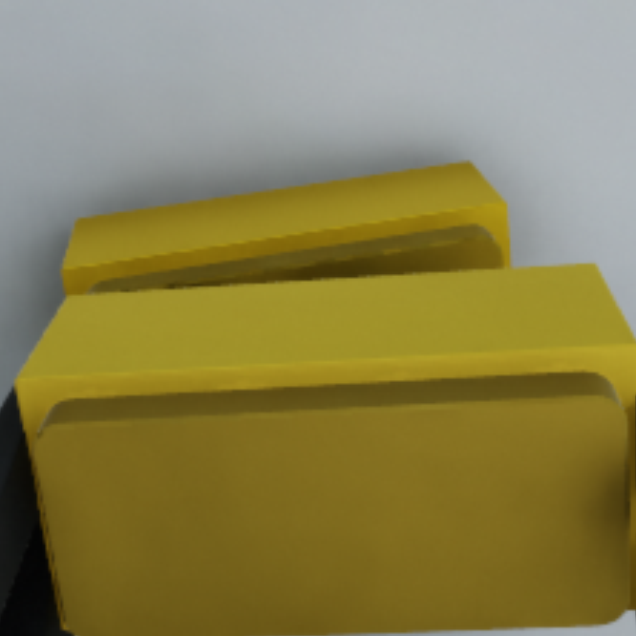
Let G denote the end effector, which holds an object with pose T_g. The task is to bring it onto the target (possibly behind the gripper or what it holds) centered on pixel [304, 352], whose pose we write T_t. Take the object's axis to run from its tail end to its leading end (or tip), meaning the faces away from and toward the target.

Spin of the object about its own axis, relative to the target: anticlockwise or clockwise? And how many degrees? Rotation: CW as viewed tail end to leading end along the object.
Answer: Clockwise, 1°
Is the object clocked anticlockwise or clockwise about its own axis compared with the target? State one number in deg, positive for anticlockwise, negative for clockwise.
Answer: -1
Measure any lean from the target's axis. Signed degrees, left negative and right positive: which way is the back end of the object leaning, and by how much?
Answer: -10°
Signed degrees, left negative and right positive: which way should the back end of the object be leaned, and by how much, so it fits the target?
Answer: +10°
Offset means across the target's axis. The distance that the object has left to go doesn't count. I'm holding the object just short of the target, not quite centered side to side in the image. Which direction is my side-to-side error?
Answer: Rightward.
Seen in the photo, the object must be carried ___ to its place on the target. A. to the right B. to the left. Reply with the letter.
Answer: B
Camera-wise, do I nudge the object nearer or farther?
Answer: farther
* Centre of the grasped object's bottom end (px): (337, 395)
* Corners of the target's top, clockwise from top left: (75, 297), (504, 231), (515, 403), (108, 471)
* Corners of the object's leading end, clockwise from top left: (66, 294), (596, 261), (601, 493), (104, 516)
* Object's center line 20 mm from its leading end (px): (332, 502)
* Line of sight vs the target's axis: 30°
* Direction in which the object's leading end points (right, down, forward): [0.05, -0.26, 0.96]
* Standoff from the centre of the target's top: 0.0163 m
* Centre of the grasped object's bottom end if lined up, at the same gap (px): (319, 418)
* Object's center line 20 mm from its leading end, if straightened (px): (365, 500)
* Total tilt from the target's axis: 10°
